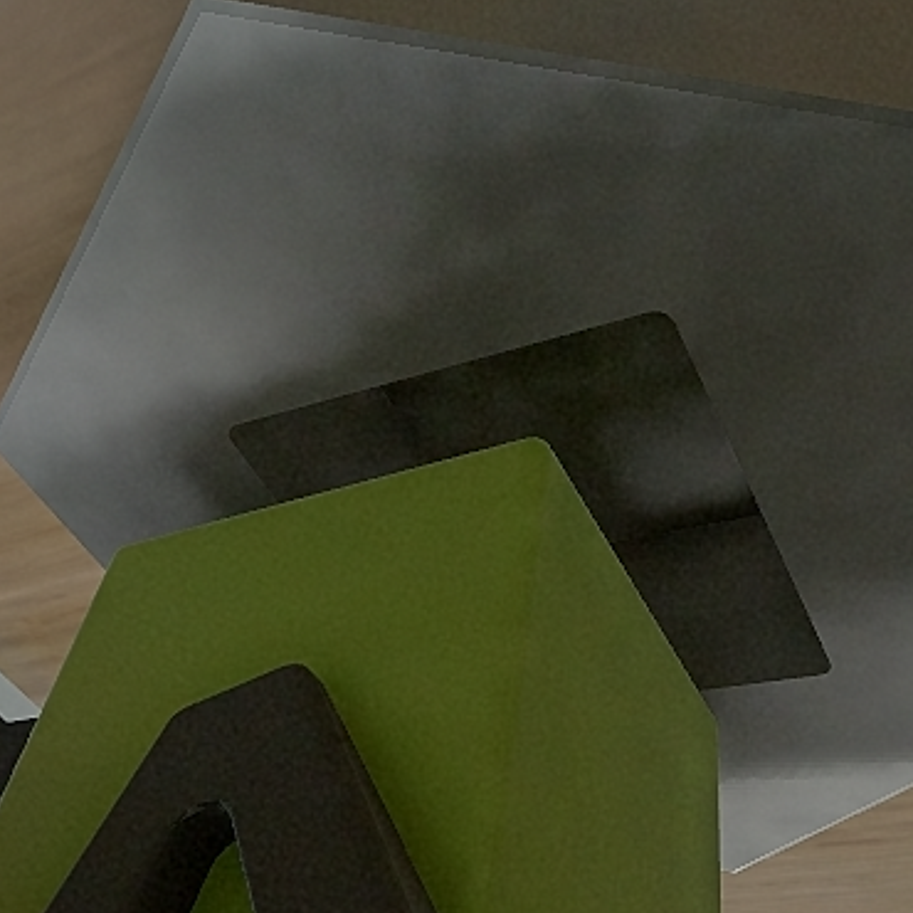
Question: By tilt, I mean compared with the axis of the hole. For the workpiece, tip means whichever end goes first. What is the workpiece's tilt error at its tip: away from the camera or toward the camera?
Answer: The tip is off by 1.7° toward the camera.
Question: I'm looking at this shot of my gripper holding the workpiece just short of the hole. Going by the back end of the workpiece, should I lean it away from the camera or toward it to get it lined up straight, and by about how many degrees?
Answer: Toward the camera, 1.7°
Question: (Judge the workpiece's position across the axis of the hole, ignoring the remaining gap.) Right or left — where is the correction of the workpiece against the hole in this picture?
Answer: Right
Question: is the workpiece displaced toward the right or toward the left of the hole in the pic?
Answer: toward the left
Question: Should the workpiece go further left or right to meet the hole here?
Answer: right
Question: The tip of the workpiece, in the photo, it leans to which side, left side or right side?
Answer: left
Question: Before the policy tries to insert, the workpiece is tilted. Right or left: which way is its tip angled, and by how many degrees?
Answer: Left, 6.9 degrees
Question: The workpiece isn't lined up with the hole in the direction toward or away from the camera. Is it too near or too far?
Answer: Too far
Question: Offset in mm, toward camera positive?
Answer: -12.4 mm
